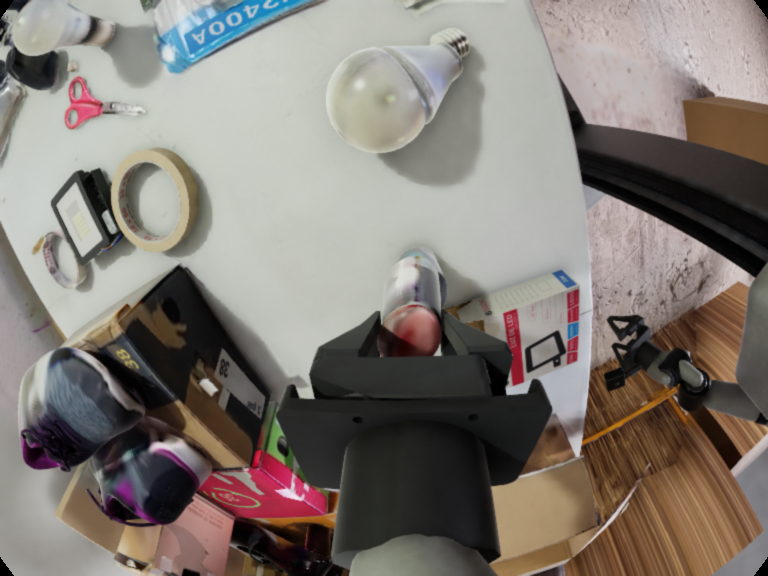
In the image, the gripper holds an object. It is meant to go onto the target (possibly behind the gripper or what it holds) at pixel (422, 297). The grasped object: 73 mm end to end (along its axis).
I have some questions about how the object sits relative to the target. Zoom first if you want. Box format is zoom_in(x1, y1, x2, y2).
zoom_in(300, 190, 490, 380)
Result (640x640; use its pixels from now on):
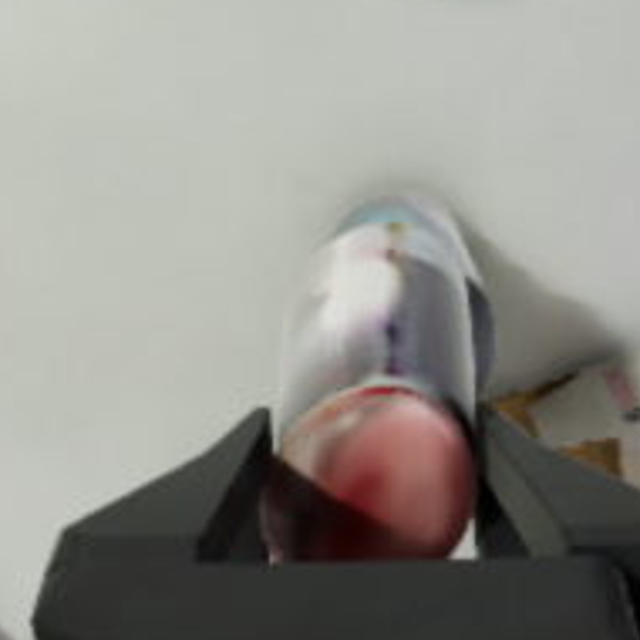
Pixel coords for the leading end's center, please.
(375,324)
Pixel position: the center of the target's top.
(412,363)
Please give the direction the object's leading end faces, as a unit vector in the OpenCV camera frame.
[0.07, -0.46, 0.88]
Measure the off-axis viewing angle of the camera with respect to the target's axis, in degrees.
32°
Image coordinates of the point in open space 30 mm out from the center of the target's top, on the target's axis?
(431,436)
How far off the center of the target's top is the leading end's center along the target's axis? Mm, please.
3 mm
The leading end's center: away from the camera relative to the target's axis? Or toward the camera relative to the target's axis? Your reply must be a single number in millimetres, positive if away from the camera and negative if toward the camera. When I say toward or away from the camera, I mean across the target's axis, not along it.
-14
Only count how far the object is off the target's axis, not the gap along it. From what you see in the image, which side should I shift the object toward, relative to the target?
The right
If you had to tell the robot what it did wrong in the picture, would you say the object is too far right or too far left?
I'd say it's too far left.
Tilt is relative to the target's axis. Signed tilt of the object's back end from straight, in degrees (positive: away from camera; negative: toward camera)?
-3°
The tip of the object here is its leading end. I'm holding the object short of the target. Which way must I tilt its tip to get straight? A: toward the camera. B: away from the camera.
A
